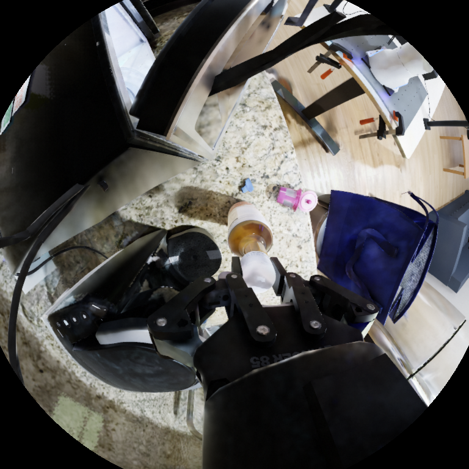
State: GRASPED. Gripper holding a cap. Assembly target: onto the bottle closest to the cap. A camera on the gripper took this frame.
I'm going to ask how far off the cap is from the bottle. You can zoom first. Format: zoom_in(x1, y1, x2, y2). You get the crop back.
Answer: zoom_in(180, 200, 280, 300)
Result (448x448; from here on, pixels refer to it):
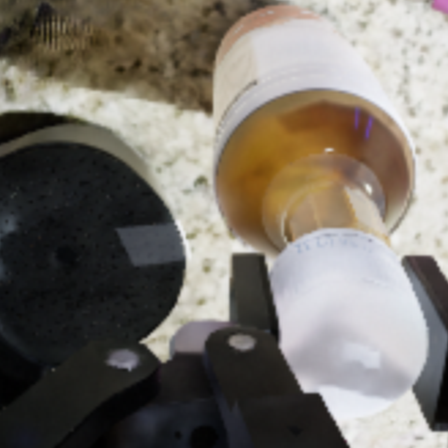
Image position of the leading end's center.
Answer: [335, 296]
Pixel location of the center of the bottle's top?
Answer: [347, 266]
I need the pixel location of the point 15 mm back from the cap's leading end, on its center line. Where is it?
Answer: [342, 330]
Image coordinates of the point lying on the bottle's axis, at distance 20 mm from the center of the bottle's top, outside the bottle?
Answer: [359, 307]
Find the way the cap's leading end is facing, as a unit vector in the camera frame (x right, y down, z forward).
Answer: [0.02, -0.26, 0.96]
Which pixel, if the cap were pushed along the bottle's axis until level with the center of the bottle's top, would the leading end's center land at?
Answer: [317, 223]
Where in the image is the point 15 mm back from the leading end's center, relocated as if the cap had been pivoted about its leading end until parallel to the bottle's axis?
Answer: [346, 336]
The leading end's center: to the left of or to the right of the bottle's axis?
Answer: left
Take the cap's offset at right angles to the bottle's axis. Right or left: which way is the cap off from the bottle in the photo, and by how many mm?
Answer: Left, 4 mm
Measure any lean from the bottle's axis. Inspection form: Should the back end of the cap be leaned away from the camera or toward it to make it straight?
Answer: The back end should be leaned 6.0° away from the camera.
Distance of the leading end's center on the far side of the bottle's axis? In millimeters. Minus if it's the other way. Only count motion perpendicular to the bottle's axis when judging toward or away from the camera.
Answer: -14
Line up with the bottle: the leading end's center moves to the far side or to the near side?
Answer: far side
